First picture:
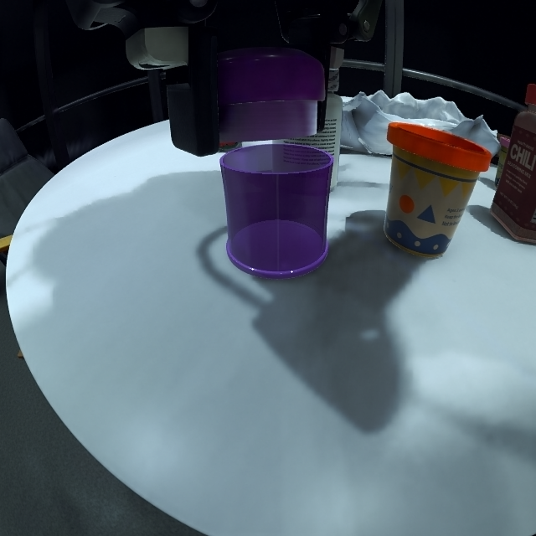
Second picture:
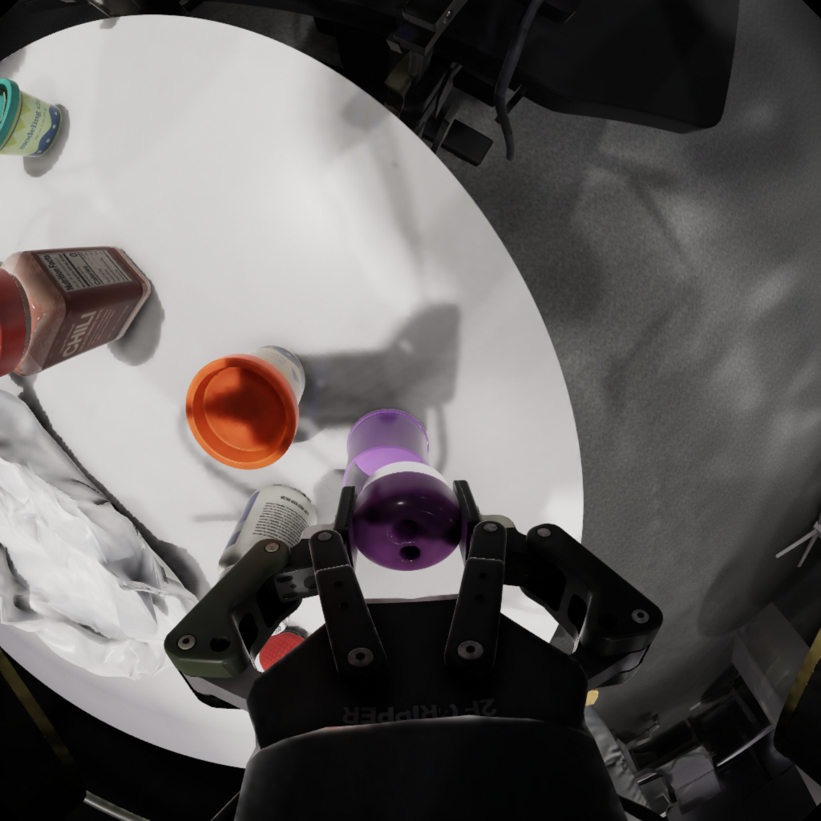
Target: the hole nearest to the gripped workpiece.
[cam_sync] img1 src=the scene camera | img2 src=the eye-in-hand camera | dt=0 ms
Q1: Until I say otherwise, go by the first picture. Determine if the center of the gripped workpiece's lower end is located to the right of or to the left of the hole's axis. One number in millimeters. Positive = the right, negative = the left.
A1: -6.0

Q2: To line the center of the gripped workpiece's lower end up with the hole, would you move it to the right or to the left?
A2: right

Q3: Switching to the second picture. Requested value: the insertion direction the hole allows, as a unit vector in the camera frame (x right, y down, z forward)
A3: [-0.06, -0.36, 0.93]

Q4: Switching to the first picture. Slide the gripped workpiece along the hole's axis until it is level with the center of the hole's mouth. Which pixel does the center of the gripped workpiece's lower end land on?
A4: (260, 159)

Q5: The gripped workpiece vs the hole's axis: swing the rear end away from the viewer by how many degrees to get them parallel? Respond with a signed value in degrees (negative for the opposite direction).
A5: -4

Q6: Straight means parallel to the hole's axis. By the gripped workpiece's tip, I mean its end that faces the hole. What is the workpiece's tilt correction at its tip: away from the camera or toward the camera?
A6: The tip needs 4° away from the camera.

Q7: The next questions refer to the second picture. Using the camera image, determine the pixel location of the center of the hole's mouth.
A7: (388, 486)

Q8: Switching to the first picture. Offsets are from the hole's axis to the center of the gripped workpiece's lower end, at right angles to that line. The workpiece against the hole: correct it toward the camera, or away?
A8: away

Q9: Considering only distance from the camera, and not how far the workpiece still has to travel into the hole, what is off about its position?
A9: It is too close to the camera

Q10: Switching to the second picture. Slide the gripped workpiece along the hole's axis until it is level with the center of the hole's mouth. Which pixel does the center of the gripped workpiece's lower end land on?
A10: (404, 486)

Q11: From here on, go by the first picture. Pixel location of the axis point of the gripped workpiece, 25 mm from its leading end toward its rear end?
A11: (255, 65)

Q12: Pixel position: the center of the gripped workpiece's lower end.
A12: (259, 133)

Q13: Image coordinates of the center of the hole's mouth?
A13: (276, 155)

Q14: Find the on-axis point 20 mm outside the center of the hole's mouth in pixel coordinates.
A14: (275, 104)

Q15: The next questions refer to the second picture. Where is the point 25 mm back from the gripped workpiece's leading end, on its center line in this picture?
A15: (407, 536)

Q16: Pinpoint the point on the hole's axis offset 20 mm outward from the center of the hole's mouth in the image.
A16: (389, 511)

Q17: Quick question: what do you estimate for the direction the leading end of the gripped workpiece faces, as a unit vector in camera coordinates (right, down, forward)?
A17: [-0.04, -0.43, 0.90]

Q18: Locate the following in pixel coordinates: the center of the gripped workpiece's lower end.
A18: (405, 498)
